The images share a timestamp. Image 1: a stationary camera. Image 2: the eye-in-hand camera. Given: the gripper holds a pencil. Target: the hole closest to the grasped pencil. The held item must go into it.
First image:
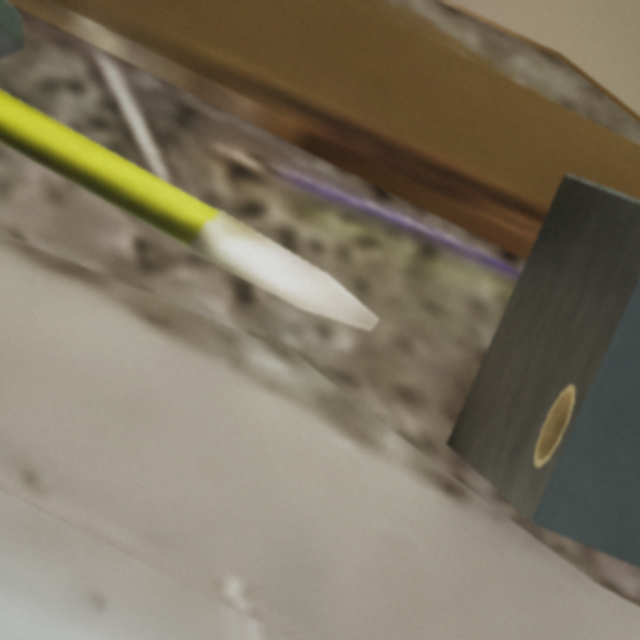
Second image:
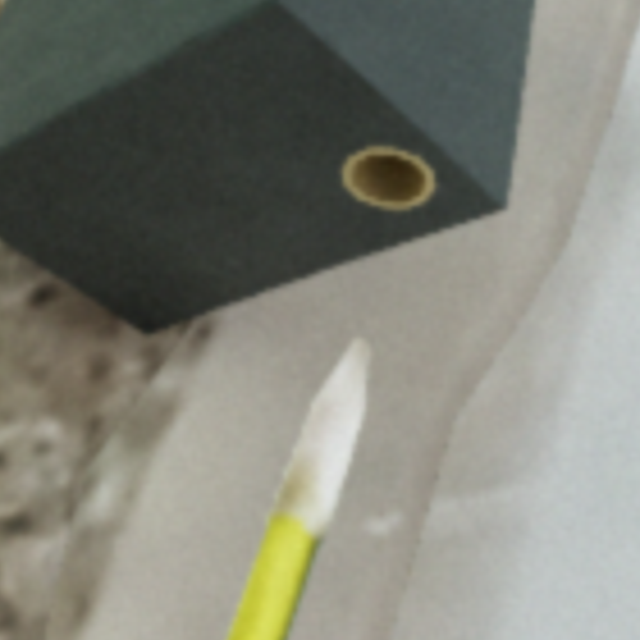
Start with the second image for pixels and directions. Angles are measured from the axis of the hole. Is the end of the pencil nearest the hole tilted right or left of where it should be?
right
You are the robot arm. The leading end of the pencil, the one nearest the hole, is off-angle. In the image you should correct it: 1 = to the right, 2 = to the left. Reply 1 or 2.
2
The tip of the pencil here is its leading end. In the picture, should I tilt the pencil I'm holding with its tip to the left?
Yes
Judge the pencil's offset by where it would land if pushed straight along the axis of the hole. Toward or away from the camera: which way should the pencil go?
Away from the camera
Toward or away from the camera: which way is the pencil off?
Toward the camera
